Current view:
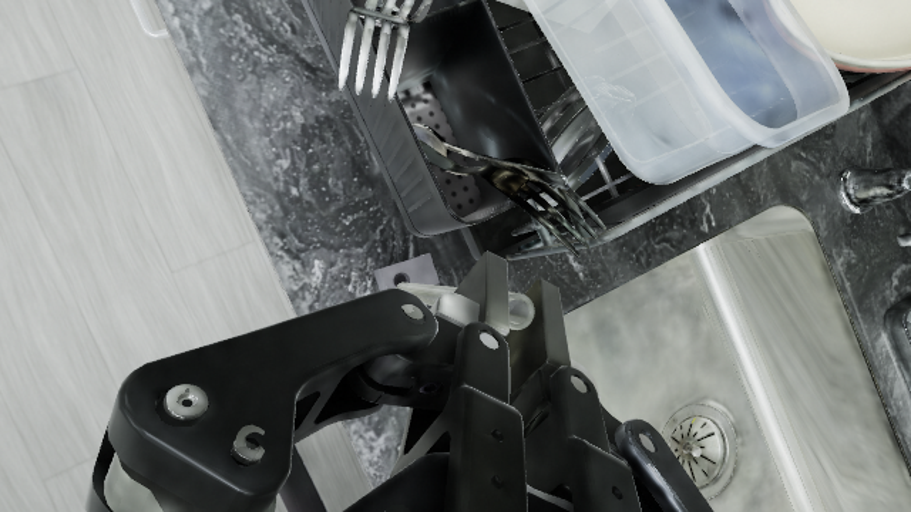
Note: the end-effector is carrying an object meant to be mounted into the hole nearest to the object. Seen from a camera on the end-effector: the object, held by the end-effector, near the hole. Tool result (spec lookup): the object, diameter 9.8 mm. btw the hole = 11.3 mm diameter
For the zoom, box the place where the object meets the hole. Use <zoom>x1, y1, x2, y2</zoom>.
<zoom>340, 230, 490, 380</zoom>
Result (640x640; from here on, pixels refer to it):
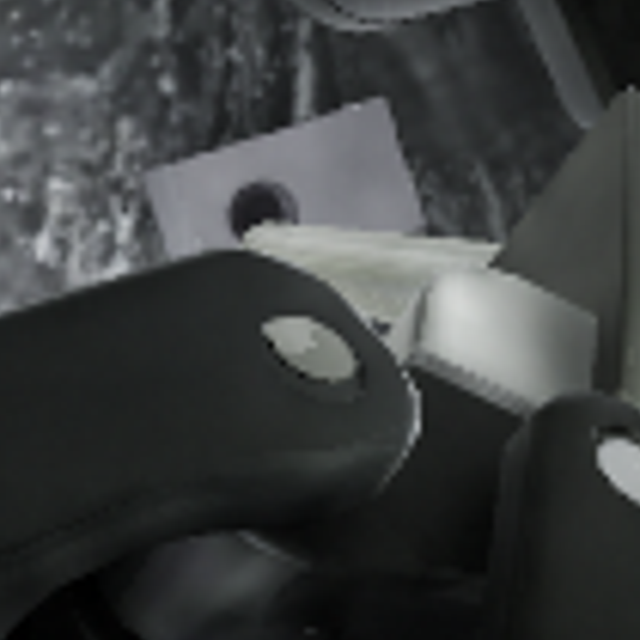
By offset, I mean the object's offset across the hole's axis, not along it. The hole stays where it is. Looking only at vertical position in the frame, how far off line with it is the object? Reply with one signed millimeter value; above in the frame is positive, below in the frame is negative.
-6.3 mm
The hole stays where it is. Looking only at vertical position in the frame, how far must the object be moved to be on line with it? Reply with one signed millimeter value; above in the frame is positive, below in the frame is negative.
+6.3 mm
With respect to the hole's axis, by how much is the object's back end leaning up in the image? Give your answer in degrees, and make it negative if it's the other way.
-2
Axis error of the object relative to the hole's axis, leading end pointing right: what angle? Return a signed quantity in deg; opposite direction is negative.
3
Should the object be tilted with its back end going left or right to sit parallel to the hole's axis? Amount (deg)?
3° right
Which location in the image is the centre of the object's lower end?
(270, 255)
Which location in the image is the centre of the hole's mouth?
(263, 215)
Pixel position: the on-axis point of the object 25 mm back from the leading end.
(296, 260)
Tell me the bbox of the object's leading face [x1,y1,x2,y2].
[238, 222, 302, 287]
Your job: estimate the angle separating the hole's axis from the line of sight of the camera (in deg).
11
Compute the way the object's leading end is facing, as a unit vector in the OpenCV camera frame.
[-0.24, 0.04, 0.97]
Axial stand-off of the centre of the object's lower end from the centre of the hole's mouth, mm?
Unclear when looking along the axis: about 0 to 21 mm. A side view would settle it.
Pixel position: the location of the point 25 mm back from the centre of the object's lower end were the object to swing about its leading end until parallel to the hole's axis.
(304, 253)
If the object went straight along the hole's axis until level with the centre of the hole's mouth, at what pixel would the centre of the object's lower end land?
(256, 256)
